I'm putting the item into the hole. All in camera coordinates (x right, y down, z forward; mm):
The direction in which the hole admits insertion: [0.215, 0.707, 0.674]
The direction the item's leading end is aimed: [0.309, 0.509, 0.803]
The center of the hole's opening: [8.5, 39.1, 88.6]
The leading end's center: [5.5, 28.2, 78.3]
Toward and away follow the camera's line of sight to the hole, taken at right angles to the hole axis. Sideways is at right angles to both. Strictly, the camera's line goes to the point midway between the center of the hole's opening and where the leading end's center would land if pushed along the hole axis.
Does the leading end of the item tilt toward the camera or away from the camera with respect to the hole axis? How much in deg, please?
11° away

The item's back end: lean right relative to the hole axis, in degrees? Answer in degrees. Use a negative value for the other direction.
-9

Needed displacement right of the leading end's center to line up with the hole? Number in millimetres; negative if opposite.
-0.3
